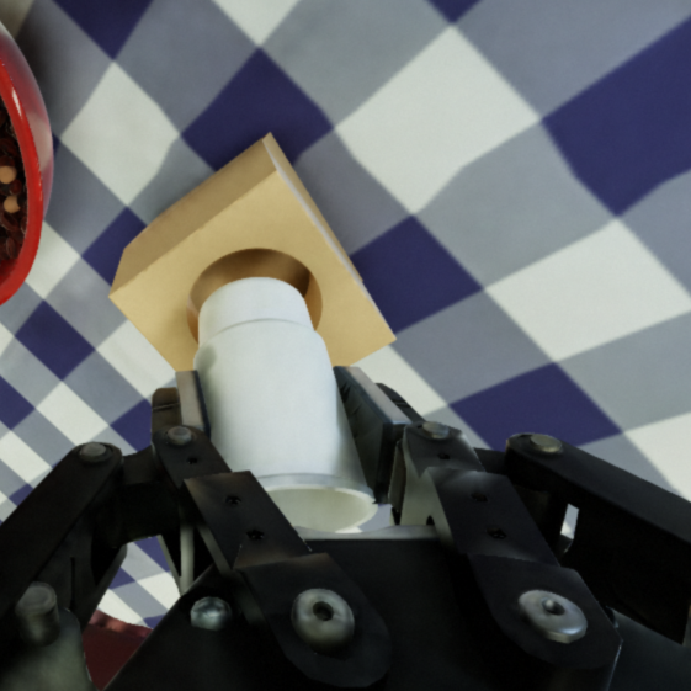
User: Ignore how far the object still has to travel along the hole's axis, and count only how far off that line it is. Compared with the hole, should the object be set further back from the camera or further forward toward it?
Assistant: Further back
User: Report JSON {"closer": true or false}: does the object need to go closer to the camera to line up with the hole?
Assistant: {"closer": false}
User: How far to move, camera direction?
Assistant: 5.8 mm away from the camera.
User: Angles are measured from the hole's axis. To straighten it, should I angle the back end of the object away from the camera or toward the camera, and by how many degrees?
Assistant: Toward the camera, 26 degrees
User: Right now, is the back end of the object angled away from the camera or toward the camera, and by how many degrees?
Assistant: Away from the camera, 26 degrees
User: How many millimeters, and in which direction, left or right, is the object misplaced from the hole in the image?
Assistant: 0.7 mm, left
